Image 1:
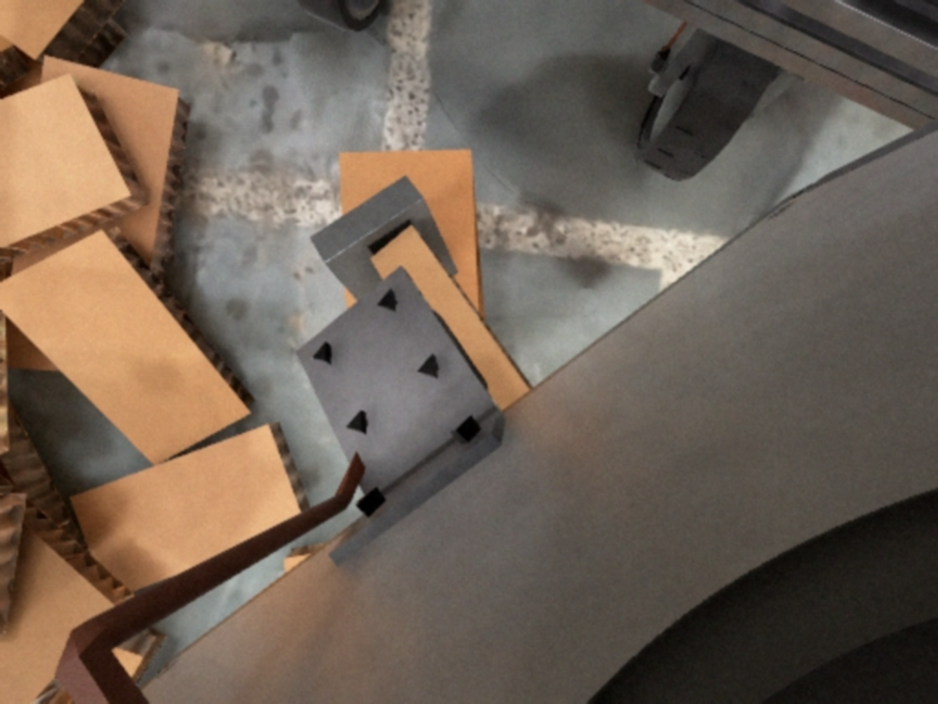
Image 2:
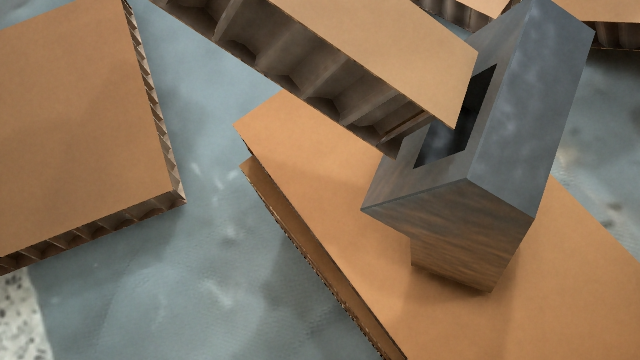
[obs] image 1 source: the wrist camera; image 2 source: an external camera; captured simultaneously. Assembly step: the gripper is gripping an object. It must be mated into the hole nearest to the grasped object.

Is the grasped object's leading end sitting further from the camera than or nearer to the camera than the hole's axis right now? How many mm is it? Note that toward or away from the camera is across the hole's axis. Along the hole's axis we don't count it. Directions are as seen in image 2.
0.3 mm further

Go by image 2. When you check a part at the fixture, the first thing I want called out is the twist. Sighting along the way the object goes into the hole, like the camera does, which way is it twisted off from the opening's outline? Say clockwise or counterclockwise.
counterclockwise

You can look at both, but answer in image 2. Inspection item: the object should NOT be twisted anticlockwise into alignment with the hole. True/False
True

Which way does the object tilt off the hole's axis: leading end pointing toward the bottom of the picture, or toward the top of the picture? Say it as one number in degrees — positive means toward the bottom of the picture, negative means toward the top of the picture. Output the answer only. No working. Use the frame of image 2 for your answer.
3

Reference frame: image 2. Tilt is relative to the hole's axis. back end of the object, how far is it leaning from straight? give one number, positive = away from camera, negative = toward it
-2°

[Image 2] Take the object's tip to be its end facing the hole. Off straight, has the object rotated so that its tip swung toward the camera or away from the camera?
Away from the camera

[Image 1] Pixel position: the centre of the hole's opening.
(399, 248)

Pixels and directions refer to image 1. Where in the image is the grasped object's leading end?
(405, 256)

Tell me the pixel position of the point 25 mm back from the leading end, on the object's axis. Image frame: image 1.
(425, 287)

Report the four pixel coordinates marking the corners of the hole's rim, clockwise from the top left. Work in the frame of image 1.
(366, 246), (412, 216), (430, 250), (388, 278)

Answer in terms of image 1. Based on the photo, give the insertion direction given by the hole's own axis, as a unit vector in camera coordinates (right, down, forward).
[-0.50, -0.71, 0.50]

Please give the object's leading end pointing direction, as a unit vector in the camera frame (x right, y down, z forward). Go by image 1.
[-0.46, -0.70, 0.55]

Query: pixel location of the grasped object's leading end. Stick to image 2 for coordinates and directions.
(435, 108)

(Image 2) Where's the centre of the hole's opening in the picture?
(452, 118)

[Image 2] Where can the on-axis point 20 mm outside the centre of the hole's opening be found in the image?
(392, 81)

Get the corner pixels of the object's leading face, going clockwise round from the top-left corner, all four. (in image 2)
(419, 91), (478, 52), (454, 129), (394, 160)

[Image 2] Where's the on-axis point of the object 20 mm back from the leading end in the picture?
(376, 67)

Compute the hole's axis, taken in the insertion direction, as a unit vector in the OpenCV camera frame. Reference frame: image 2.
[0.85, 0.47, 0.23]

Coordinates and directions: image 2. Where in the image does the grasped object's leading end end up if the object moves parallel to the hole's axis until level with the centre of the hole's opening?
(452, 118)

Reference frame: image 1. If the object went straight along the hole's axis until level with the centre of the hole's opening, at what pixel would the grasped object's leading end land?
(400, 249)
